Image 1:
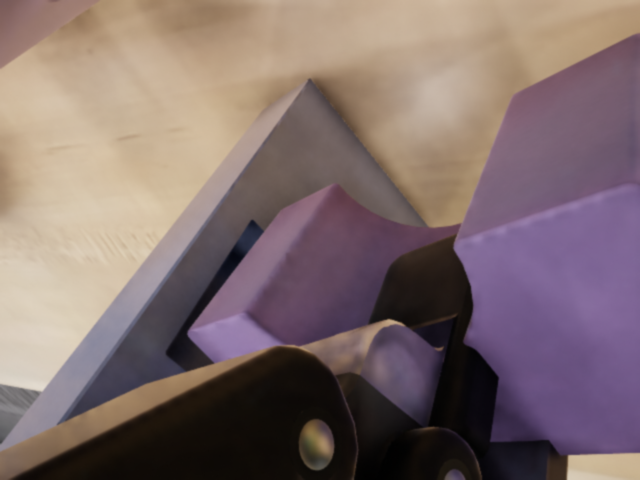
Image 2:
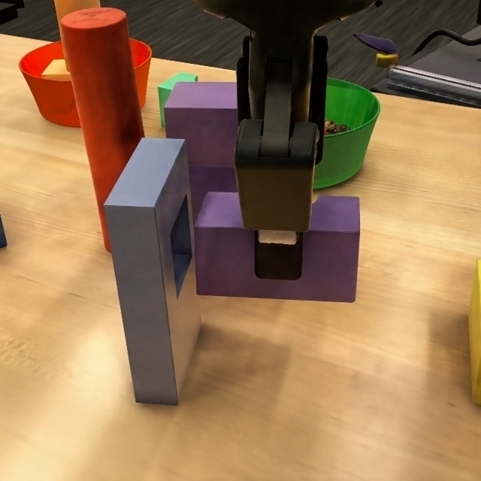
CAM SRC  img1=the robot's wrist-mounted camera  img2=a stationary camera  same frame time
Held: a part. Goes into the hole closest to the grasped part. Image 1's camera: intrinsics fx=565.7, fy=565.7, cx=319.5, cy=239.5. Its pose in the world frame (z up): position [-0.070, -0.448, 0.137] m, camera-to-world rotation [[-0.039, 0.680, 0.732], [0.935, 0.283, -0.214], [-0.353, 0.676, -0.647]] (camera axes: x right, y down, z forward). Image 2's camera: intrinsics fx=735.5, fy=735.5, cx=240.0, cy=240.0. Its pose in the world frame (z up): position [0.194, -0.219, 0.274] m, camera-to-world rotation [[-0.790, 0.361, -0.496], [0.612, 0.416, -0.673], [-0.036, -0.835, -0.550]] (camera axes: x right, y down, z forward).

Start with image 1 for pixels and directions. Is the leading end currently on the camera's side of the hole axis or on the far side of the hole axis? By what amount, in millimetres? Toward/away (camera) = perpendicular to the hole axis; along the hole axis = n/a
Camera's side, 2 mm
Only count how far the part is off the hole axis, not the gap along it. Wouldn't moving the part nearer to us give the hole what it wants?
No
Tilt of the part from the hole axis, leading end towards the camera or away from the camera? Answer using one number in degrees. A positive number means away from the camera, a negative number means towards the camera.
0.4
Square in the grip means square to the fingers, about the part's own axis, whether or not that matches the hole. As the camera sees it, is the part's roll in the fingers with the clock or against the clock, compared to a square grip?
with the clock
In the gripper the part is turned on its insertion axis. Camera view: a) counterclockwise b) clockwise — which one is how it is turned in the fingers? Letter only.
b
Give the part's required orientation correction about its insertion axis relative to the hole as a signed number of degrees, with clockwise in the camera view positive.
-5.3°
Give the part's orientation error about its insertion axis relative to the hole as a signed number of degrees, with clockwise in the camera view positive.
5.3°
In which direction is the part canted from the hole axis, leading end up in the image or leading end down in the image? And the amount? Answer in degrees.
Down, 0.9°
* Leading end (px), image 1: (293, 329)
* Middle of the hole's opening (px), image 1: (272, 334)
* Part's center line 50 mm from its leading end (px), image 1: (510, 270)
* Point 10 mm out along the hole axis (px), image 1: (302, 327)
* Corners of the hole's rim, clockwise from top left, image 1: (251, 218), (350, 321), (293, 460), (164, 353)
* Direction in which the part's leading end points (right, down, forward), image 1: [-0.69, 0.28, 0.67]
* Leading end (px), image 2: (201, 242)
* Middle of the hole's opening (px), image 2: (181, 245)
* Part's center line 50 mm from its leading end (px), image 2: (302, 247)
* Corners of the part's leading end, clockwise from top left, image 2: (205, 191), (208, 257), (196, 295), (191, 225)
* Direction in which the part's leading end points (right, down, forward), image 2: [-0.99, -0.04, 0.12]
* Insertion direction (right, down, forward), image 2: [-0.99, -0.05, 0.14]
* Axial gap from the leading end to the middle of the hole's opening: 9 mm
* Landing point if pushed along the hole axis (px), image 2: (182, 241)
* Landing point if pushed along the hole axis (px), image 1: (265, 336)
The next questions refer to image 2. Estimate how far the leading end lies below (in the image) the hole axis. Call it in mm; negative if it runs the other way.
-2
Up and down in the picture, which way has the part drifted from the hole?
Up
